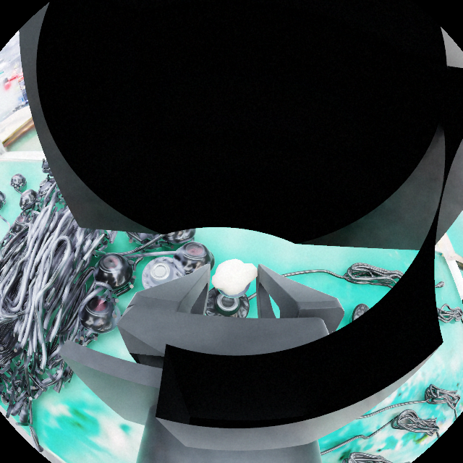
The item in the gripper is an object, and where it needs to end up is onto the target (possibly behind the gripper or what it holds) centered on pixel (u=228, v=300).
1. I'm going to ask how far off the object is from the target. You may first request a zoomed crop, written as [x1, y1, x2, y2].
[200, 250, 300, 350]
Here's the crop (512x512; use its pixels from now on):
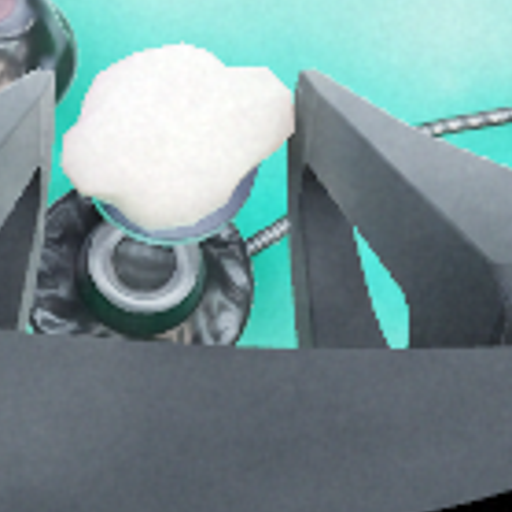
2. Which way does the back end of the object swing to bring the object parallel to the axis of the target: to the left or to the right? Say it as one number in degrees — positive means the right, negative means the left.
1
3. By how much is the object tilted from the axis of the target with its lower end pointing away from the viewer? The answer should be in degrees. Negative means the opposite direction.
14
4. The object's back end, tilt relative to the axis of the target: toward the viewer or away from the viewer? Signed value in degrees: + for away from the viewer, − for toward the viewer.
-14
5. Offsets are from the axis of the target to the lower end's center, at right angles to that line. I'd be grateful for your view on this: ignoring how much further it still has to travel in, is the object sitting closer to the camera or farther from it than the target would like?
farther
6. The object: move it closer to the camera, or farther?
Closer
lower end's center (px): (169, 158)
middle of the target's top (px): (144, 259)
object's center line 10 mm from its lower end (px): (172, 144)
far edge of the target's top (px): (159, 208)
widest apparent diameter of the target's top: 115 px
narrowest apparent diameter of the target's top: 107 px
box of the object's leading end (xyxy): [81, 73, 257, 246]
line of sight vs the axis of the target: 18 degrees
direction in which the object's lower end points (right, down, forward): [-0.02, 0.41, 0.91]
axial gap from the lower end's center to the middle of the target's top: 27.0 mm
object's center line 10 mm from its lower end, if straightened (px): (178, 129)
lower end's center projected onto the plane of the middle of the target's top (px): (151, 222)
